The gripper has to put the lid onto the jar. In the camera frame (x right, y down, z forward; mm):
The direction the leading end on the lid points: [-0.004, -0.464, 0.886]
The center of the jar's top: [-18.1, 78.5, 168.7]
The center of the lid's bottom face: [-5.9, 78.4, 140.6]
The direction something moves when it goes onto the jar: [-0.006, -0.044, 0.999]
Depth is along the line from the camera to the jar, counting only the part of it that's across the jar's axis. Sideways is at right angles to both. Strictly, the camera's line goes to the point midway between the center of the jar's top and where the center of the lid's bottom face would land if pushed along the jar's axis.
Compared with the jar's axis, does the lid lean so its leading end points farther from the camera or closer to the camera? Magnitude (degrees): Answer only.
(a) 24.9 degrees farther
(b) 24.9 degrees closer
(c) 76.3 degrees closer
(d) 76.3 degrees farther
b
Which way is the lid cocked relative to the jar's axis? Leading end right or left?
Left
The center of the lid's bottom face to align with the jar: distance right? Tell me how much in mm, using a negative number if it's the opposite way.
-11.8
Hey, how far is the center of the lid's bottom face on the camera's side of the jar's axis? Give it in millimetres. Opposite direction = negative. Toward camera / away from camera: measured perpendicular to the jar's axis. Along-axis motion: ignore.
2.9
